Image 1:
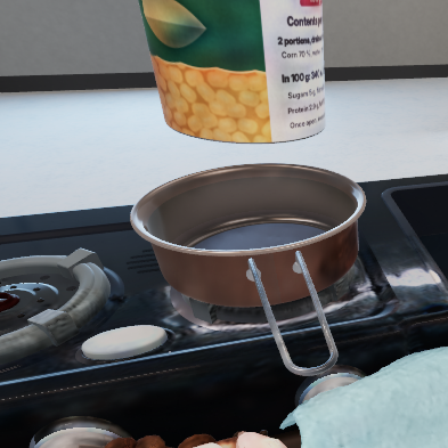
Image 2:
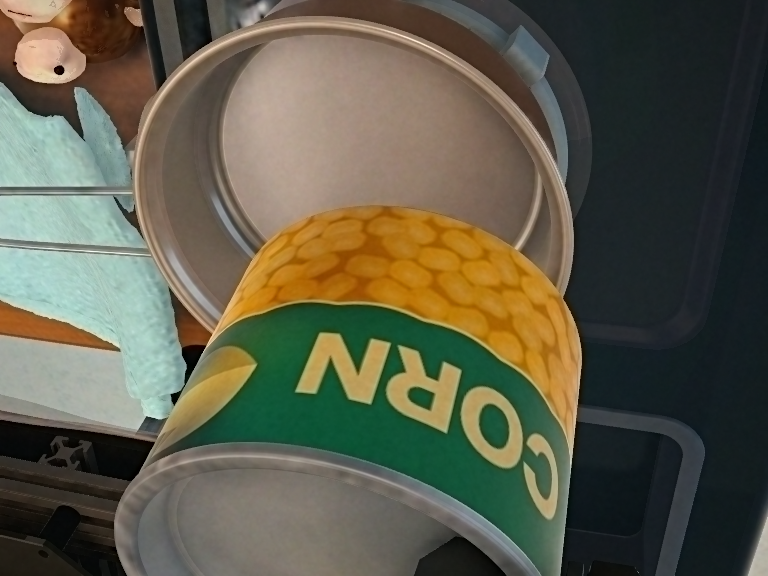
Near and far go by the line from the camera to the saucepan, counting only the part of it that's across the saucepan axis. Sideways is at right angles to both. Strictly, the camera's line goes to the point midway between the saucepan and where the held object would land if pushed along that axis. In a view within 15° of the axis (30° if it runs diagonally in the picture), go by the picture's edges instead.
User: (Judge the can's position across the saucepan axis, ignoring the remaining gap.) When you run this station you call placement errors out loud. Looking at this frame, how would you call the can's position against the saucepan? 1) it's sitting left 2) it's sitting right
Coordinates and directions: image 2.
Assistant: 2

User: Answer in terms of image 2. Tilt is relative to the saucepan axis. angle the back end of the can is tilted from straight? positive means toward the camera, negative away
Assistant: -4°

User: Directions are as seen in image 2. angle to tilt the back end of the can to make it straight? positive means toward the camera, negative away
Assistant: +4°
